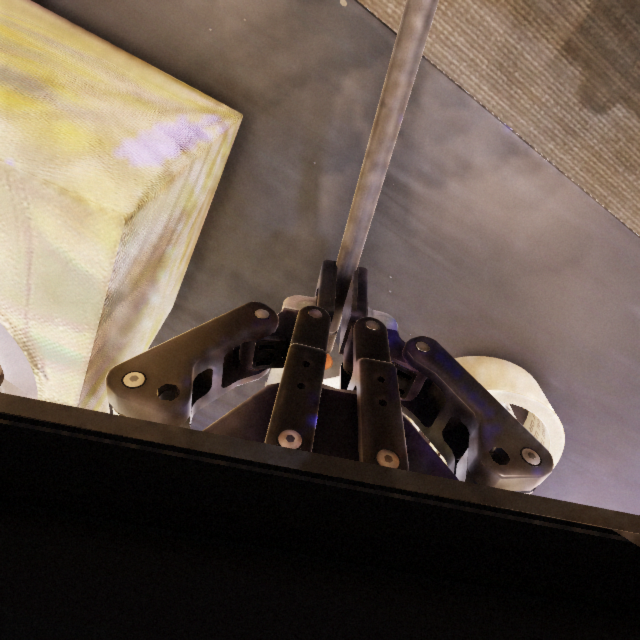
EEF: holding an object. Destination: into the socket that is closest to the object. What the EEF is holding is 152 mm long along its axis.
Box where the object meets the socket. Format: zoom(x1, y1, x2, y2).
zoom(280, 300, 380, 400)
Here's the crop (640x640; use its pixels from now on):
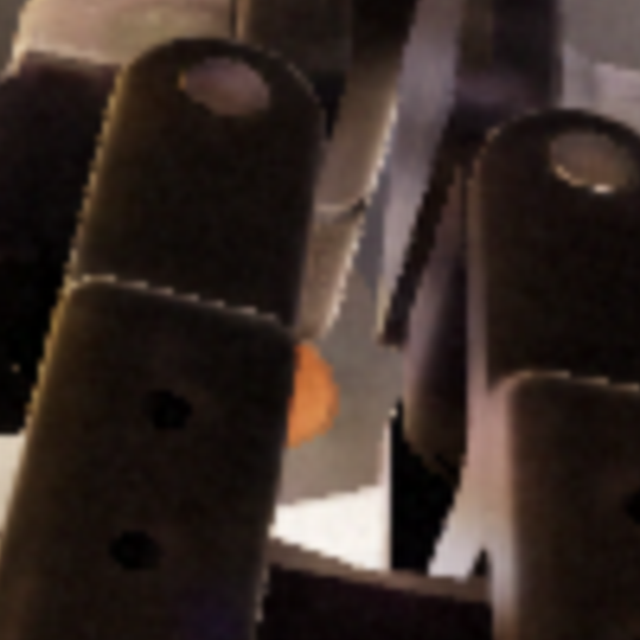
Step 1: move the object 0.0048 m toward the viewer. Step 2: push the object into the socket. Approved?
Not yet. Swing the object's rear end 6 deg to the right and 3 deg toward the viewer, pivoting on its leading end. Then make that move, and guide it straight in.
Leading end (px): x=274, y=311
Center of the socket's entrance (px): x=249, y=376
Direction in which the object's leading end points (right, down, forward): [-0.20, 0.74, 0.64]
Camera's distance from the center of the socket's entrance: 22.2 cm
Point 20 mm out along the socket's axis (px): x=326, y=207
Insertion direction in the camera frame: [-0.28, 0.67, 0.68]
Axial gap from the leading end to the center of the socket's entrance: 0.0027 m
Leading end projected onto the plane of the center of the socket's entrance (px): x=264, y=332
